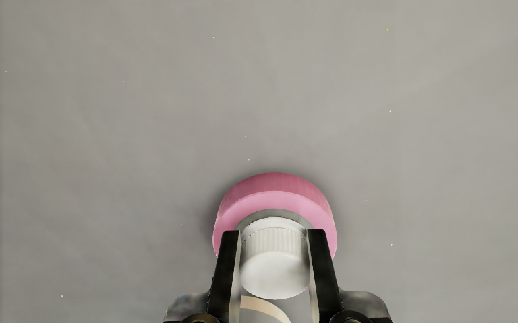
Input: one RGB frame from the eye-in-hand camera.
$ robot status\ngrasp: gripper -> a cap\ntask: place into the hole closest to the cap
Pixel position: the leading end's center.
(274, 242)

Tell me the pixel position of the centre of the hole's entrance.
(274, 244)

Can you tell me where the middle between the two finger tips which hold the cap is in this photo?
(274, 250)

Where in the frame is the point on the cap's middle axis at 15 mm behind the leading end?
(275, 275)

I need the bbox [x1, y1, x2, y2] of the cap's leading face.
[238, 216, 310, 266]

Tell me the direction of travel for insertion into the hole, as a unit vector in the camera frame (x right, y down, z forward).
[0.03, -0.46, 0.89]

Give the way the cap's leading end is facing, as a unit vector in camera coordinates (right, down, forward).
[0.02, -0.57, 0.82]

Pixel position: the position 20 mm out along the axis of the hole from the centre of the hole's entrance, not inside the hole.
(274, 280)

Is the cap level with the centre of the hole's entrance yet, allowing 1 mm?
No

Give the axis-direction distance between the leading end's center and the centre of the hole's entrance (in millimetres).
10 mm

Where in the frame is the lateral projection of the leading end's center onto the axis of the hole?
(274, 261)

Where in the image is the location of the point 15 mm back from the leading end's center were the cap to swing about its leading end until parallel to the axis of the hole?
(274, 271)

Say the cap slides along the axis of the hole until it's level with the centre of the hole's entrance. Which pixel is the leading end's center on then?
(274, 226)

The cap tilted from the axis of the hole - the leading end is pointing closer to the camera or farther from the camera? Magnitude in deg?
Closer, 8°

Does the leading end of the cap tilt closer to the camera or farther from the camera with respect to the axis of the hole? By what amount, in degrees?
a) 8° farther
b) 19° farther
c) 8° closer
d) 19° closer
c

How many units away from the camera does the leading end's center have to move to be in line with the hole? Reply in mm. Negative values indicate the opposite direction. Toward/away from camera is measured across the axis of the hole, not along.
+9

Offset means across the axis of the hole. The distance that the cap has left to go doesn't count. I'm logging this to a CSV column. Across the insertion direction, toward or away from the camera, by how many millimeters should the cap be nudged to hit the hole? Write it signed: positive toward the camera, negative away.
-9
